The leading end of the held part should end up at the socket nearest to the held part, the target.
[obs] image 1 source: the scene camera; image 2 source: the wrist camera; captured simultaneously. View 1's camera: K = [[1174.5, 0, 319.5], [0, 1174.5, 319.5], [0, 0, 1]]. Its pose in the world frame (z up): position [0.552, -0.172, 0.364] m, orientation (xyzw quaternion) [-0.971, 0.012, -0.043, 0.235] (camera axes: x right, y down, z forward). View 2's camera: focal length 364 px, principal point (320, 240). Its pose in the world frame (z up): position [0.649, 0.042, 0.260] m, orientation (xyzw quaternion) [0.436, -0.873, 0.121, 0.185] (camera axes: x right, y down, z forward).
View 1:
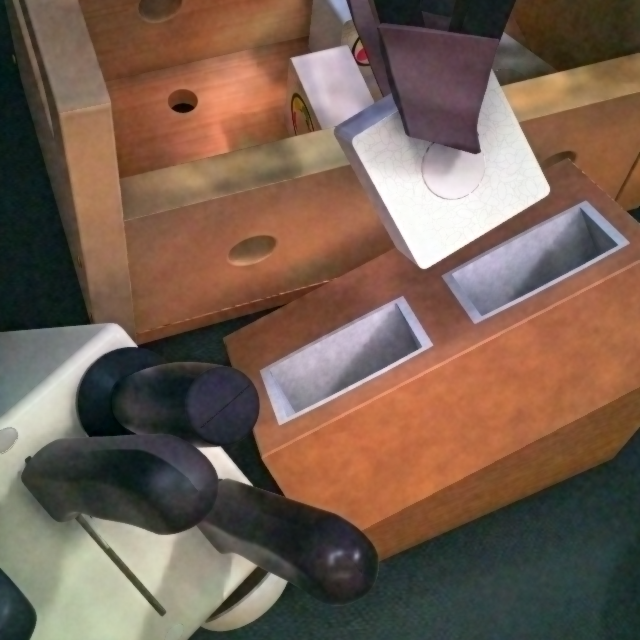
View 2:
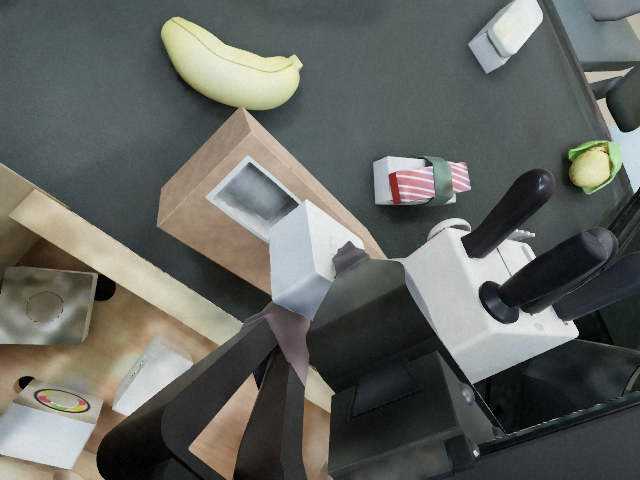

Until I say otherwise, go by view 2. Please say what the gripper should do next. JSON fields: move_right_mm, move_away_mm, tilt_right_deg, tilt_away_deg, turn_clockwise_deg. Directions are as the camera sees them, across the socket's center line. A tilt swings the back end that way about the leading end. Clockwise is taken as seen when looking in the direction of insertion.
{"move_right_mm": -18.4, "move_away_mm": -6.0, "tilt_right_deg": 11, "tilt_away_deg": -8, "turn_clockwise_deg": 4}
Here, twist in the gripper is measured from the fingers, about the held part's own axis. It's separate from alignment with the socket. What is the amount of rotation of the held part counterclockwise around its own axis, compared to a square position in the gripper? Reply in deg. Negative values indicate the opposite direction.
9
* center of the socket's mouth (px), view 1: (532, 260)
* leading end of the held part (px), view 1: (473, 223)
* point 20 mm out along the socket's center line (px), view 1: (509, 202)
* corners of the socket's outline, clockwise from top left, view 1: (451, 273), (579, 206), (619, 245), (482, 317)
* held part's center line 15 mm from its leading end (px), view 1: (447, 172)
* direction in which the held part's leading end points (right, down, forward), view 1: [0.48, 0.81, 0.33]
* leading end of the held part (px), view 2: (317, 233)
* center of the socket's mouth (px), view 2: (262, 206)
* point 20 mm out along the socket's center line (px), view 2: (270, 228)
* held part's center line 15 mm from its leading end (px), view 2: (321, 260)
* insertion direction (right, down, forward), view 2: [-0.28, -0.57, 0.77]
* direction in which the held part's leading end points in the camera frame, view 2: [-0.12, -0.73, 0.68]
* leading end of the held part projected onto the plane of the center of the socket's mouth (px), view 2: (301, 202)
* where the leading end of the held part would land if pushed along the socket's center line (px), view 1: (508, 307)
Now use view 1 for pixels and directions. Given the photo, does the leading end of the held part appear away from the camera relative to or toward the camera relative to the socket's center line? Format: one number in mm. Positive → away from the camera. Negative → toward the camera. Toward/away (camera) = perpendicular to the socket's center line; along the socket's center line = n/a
-16.3
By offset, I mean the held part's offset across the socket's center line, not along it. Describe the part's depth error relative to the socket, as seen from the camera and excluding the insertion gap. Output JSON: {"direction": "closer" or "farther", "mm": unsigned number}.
{"direction": "closer", "mm": 16.3}
